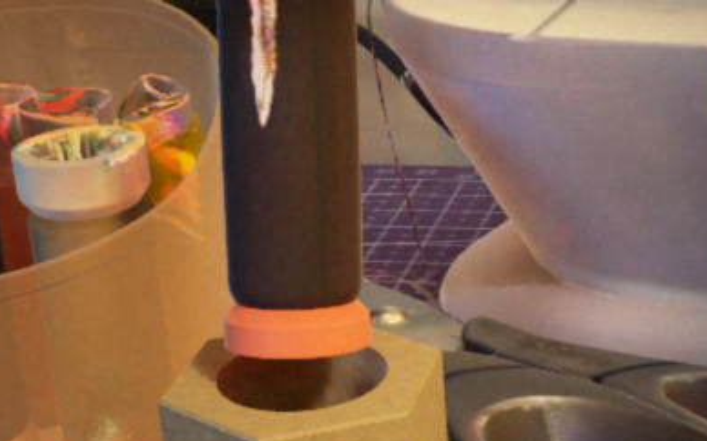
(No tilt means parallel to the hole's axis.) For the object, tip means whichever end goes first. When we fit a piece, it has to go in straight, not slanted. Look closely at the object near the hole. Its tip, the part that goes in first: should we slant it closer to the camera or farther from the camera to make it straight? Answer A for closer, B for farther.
B
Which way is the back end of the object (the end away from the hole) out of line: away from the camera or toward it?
Away from the camera
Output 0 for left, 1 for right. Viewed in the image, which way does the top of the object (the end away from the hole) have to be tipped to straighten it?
0
